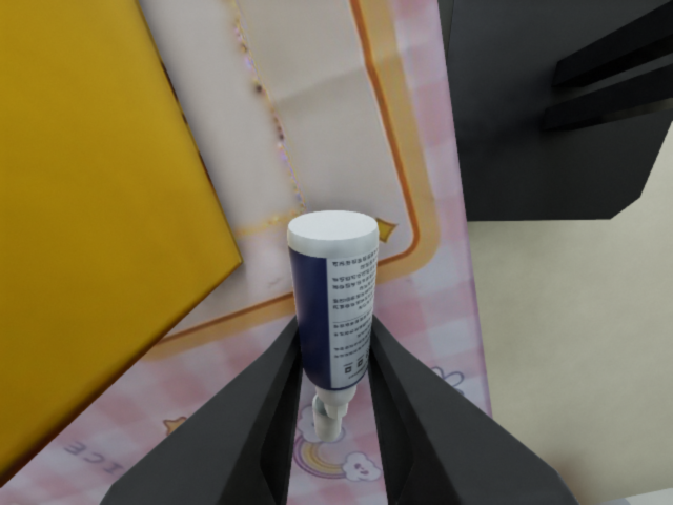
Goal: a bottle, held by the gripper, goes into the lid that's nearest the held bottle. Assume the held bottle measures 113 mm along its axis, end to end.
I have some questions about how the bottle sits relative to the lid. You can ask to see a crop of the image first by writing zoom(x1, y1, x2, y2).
zoom(250, 310, 410, 470)
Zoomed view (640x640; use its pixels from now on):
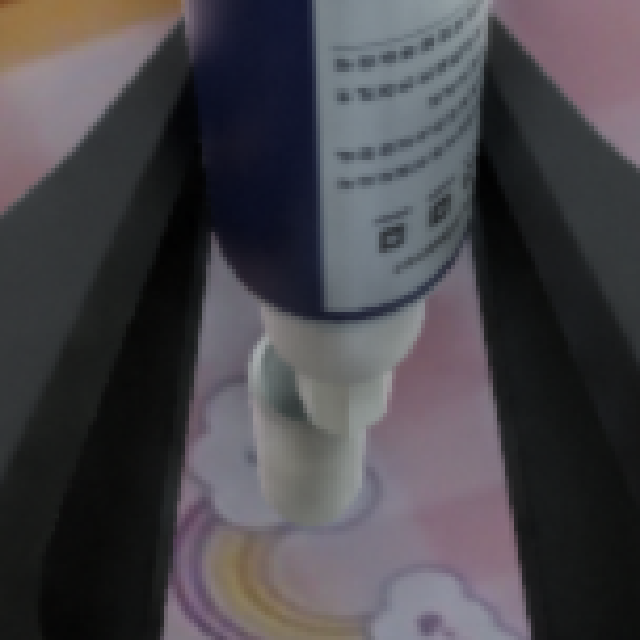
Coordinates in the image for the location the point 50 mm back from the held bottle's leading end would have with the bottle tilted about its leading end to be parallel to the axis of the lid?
(342, 99)
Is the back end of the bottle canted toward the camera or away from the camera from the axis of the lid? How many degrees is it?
toward, 9°
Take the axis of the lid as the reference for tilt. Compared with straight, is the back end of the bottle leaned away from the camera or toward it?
Toward the camera
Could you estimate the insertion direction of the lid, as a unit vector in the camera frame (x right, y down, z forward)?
[0.01, 0.95, 0.31]
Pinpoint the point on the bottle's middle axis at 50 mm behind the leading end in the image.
(340, 149)
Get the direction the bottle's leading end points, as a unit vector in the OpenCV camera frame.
[0.01, 0.89, 0.46]
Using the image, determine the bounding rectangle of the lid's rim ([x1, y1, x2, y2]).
[259, 322, 358, 420]
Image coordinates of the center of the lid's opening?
(308, 368)
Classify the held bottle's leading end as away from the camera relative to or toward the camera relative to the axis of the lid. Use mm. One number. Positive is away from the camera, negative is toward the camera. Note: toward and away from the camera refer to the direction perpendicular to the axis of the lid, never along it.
-6.1
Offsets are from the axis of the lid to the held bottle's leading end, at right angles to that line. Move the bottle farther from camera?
Yes
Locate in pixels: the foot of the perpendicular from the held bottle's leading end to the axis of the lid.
(308, 344)
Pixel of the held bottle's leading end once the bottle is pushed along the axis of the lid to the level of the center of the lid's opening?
(345, 407)
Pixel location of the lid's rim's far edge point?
(308, 321)
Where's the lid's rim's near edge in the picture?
(308, 421)
